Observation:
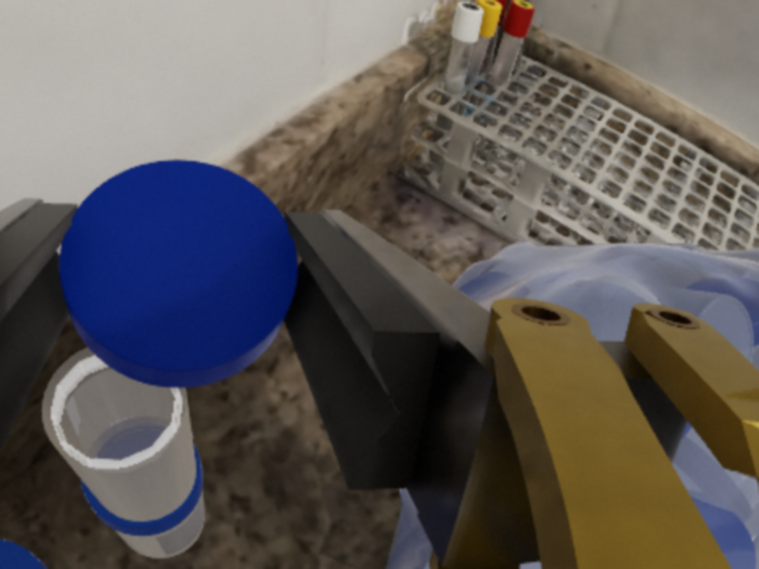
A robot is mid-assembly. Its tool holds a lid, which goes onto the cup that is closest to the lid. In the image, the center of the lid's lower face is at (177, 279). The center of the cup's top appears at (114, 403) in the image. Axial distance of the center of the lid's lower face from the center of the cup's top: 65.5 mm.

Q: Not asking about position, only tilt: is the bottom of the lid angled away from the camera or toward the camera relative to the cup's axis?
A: away
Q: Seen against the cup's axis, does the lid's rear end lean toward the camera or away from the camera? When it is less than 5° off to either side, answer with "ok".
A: toward
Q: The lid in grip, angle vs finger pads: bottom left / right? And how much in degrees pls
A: left, 0.9°
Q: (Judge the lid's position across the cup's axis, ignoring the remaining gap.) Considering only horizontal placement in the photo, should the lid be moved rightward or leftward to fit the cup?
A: It should be moved leftward.
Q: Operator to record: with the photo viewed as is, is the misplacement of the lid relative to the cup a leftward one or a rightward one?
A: Rightward
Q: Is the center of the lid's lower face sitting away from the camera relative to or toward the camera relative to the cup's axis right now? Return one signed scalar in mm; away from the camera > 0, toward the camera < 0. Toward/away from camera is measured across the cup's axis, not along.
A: -15.5
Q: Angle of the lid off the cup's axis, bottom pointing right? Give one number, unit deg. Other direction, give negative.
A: -3.9
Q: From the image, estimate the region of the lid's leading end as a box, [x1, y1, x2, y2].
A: [65, 186, 289, 387]
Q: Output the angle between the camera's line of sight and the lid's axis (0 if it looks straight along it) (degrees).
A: 26.6°
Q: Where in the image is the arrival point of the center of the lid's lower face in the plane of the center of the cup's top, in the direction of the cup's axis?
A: (204, 425)
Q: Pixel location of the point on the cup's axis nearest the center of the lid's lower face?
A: (56, 257)
